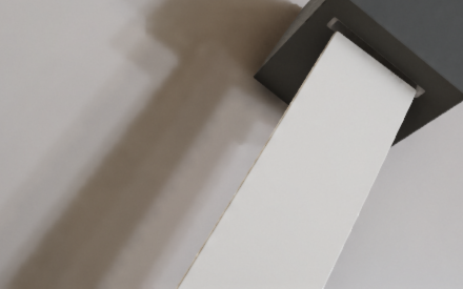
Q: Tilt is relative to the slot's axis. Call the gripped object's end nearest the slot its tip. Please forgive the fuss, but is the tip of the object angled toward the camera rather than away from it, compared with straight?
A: Yes
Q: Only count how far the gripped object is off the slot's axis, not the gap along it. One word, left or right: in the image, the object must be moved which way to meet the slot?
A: left
